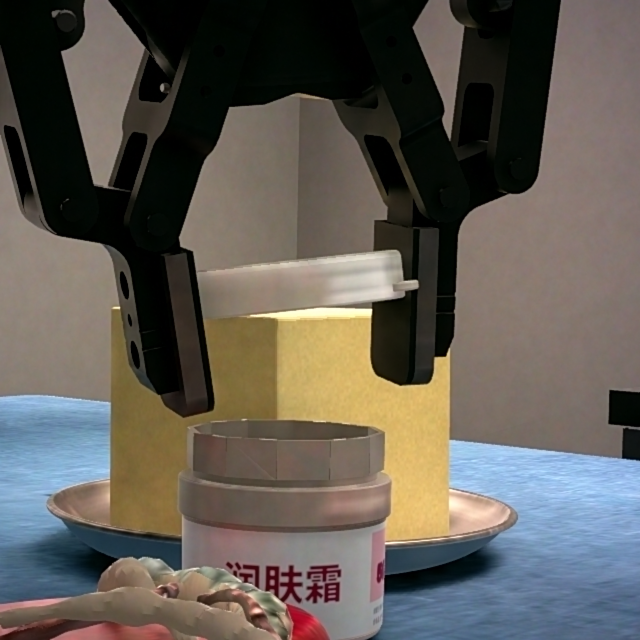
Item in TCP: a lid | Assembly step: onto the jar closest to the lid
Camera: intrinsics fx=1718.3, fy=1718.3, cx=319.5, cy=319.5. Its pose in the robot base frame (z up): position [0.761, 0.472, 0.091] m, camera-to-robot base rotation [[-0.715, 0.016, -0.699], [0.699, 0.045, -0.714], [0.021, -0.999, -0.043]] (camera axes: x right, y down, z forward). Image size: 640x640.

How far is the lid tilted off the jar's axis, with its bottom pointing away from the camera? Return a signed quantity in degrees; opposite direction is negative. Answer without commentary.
-1
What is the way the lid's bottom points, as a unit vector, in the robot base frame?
[-0.08, 0.10, -0.99]
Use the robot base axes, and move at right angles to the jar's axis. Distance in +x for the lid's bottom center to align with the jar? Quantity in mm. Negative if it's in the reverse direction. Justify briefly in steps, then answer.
Move right ≈ -1.2 mm, along [-0.73, 0.69, 0.00]
Move away from the camera ≈ 3.2 mm, along [-0.69, -0.73, 0.00]
x: -1.2 × -0.73 + 3.2 × -0.69 = -1.3 mm
Answer: -1.3
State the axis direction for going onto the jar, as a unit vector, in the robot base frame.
[0.00, 0.00, -1.00]
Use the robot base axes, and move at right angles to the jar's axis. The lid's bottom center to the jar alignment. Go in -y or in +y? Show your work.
Move right ≈ -1.2 mm, along [-0.73, 0.69, 0.00]
Move away from the camera ≈ 3.2 mm, along [-0.69, -0.73, 0.00]
y: -1.2 × 0.69 + 3.2 × -0.73 = -3.2 mm
Answer: -y
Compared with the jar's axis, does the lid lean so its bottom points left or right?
Right
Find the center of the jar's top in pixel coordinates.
(285, 429)
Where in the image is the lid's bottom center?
(292, 308)
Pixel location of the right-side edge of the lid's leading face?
(405, 296)
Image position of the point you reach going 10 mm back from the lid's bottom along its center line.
(288, 265)
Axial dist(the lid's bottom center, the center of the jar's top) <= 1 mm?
No
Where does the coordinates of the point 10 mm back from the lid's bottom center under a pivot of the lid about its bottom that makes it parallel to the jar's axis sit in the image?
(293, 265)
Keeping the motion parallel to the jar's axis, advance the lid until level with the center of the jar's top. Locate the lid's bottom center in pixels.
(290, 430)
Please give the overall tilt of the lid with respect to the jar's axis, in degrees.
7
